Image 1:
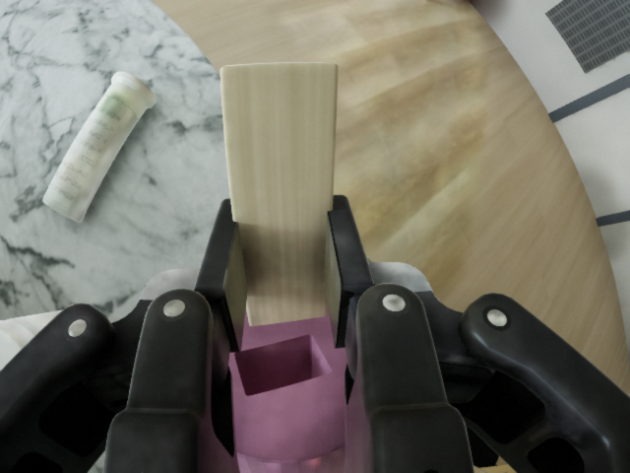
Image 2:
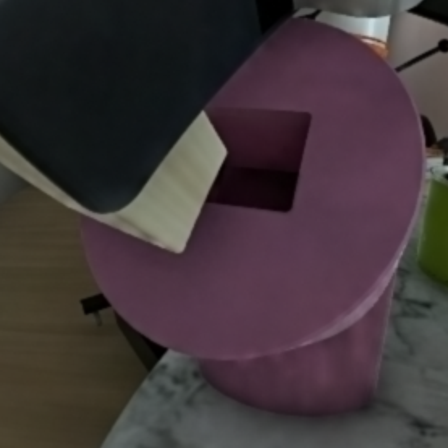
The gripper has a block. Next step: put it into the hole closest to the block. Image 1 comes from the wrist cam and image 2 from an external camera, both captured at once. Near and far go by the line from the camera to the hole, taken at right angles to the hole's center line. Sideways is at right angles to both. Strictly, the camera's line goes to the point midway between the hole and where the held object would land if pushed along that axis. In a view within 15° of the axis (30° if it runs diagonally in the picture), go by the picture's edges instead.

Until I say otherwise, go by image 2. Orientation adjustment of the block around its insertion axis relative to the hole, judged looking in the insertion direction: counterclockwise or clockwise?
counterclockwise
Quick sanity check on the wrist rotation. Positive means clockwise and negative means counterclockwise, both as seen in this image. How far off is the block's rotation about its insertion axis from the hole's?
9°
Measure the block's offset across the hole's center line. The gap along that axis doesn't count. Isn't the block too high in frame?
No
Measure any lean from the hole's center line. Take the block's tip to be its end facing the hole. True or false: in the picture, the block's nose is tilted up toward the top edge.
False
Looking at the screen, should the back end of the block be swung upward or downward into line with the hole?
downward
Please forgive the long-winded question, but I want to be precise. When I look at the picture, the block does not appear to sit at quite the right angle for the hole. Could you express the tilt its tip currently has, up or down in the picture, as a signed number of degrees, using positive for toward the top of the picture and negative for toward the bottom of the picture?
-4°
